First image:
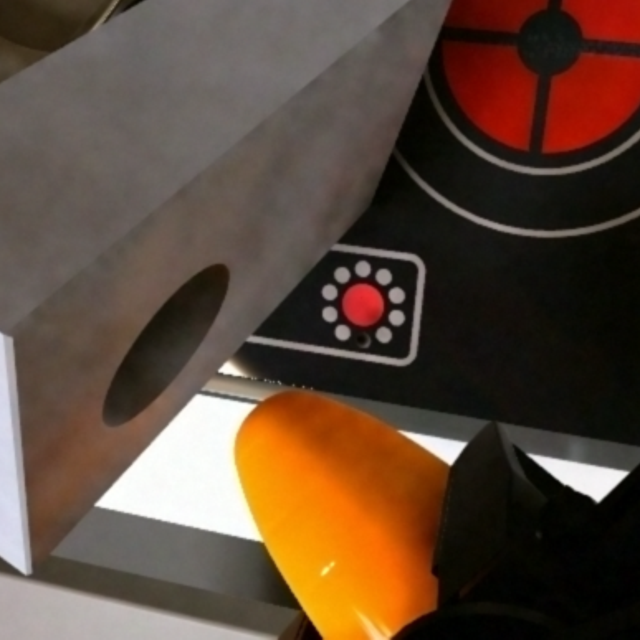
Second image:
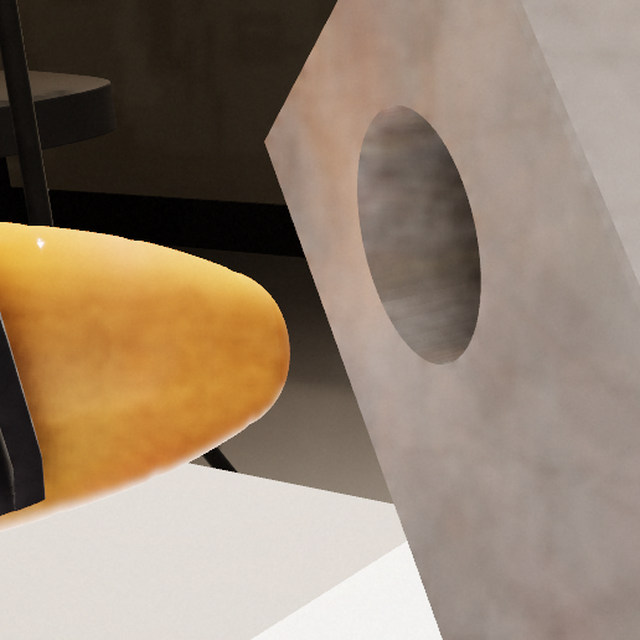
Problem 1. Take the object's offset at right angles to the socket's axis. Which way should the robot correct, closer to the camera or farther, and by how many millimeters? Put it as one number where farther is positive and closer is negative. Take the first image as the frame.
-13 mm
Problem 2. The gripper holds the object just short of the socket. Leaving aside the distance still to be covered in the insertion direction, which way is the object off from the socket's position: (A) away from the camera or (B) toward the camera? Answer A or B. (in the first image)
A
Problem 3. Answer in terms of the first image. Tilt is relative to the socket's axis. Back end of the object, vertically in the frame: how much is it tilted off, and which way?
11°, down
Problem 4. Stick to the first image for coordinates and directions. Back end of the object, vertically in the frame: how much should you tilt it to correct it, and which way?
11°, up
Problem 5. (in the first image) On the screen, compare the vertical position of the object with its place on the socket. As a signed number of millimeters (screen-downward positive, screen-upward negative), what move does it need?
-1 mm
